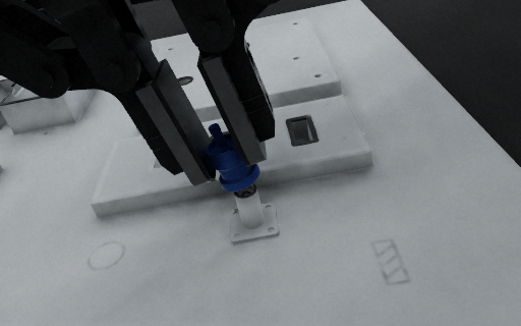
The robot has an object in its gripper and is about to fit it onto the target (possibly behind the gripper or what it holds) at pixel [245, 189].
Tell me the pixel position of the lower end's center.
[241, 178]
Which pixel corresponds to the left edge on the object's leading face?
[222, 187]
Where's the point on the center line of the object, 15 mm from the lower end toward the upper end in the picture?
[223, 144]
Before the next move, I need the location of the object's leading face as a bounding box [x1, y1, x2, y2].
[222, 165, 260, 192]
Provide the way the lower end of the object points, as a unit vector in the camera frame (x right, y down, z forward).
[0.38, 0.78, 0.50]
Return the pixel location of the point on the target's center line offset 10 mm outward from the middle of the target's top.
[239, 166]
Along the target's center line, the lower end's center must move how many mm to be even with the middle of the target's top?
4.5 mm
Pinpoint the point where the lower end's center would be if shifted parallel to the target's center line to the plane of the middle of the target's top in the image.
[243, 188]
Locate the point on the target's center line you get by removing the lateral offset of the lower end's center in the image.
[242, 179]
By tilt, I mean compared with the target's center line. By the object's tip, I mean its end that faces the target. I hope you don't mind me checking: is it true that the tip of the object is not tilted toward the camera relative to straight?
No
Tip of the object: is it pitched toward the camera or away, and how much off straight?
Toward, 5°
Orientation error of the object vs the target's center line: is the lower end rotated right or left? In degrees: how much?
11 deg right
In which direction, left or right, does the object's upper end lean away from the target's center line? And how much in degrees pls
11 deg left
